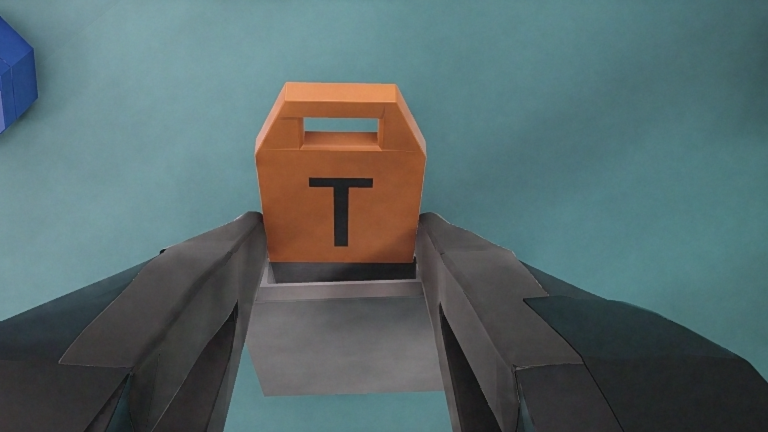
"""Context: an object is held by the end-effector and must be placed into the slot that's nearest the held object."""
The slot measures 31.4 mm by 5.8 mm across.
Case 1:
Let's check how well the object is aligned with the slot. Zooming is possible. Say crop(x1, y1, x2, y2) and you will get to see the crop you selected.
crop(230, 80, 500, 350)
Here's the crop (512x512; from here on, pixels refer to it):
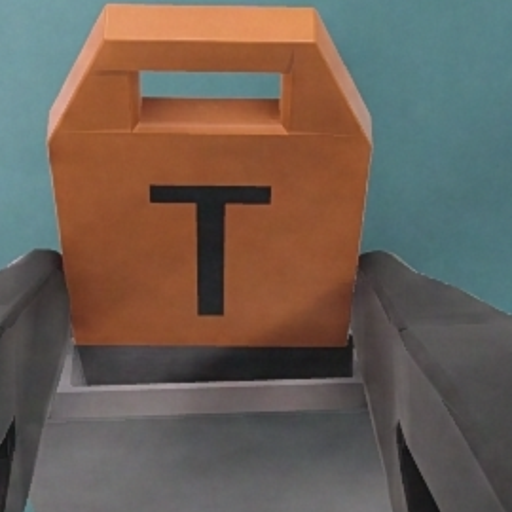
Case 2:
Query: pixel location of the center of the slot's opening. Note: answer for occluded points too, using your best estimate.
(212, 360)
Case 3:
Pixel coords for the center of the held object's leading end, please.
(211, 330)
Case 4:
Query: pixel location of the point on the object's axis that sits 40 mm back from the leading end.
(210, 85)
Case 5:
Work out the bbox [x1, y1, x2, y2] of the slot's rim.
[70, 333, 355, 386]
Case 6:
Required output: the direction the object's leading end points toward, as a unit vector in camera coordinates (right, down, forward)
[-0.04, 0.59, 0.81]
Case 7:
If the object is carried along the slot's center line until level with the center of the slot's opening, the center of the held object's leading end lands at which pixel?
(212, 342)
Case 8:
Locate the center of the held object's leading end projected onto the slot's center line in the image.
(211, 348)
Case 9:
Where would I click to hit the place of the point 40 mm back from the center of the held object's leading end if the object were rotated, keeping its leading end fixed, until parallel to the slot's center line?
(180, 80)
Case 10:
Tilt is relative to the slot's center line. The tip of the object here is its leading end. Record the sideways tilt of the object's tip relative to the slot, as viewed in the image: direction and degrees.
Left, 3.8°
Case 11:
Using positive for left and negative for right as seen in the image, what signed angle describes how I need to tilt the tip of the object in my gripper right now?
-3.8°
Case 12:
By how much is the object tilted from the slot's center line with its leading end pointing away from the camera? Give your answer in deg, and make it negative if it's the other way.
1.3
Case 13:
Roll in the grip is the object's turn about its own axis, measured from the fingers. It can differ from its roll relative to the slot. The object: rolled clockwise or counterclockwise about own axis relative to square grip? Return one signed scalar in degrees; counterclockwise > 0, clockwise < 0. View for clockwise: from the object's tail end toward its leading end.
-0.2
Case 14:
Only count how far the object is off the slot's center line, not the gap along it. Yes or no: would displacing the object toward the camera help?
Yes
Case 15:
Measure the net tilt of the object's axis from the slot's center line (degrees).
4.0°
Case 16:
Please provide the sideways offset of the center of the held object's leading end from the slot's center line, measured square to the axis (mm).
2 mm
